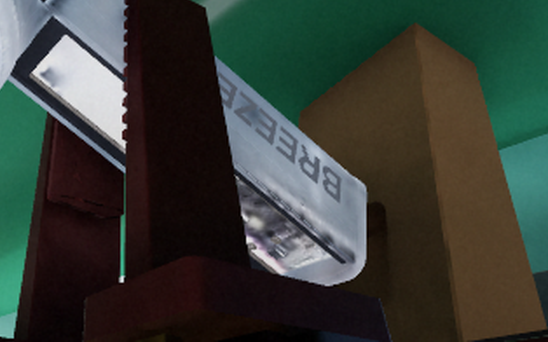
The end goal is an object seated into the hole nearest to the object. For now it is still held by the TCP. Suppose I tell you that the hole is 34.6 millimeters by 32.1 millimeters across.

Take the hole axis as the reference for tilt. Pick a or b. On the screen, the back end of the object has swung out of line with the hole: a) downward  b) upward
b

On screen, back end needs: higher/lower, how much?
Lower, 7°

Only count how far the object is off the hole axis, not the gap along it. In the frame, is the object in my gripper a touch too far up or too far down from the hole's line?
up

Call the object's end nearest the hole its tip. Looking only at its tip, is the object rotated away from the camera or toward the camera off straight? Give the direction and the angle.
Away from the camera, 5°
